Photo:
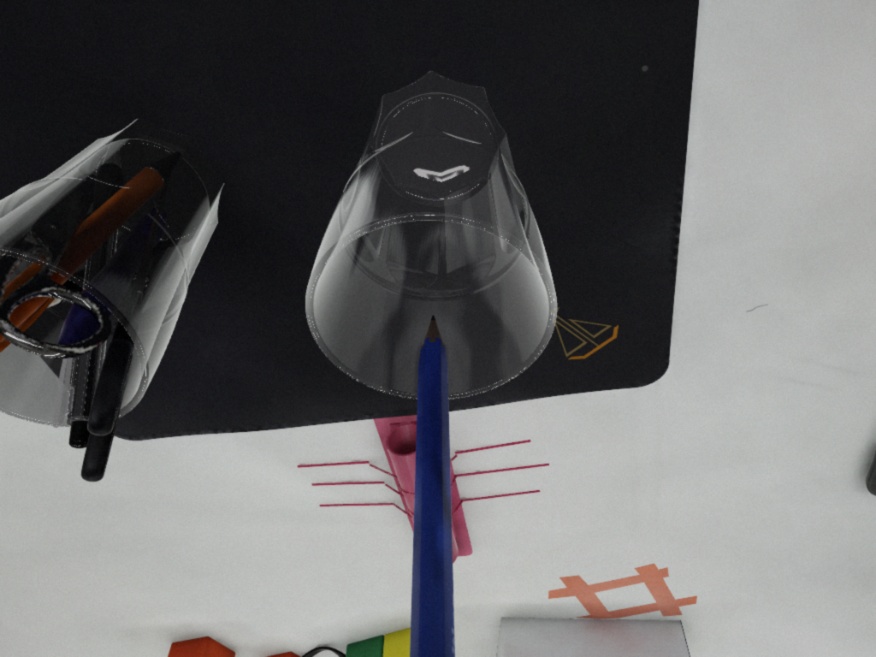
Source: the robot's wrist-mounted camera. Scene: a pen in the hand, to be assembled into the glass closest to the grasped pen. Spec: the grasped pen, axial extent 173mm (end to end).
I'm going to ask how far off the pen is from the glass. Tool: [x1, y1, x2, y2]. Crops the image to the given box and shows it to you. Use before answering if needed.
[240, 30, 650, 440]
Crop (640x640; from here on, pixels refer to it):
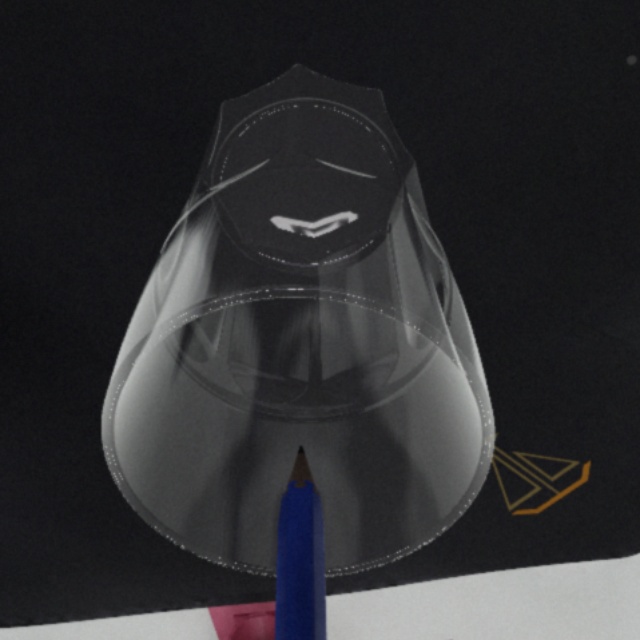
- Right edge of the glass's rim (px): (481, 459)
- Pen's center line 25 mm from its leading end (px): (301, 530)
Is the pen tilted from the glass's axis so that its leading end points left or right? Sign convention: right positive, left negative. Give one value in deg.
-1
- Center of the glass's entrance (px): (297, 453)
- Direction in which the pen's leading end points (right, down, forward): [0.00, -0.60, 0.80]
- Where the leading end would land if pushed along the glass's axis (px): (301, 431)
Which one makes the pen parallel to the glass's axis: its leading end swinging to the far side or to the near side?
Near side
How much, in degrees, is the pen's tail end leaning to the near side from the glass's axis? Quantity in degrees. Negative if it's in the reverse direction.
7
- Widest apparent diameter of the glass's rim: 370 px
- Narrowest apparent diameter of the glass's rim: 272 px
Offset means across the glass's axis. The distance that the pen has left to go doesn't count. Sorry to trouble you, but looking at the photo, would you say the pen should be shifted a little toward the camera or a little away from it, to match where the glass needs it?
away
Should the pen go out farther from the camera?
Yes
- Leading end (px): (301, 446)
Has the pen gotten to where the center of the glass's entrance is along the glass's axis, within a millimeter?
No
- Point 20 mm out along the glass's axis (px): (295, 526)
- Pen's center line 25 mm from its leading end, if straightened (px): (298, 542)
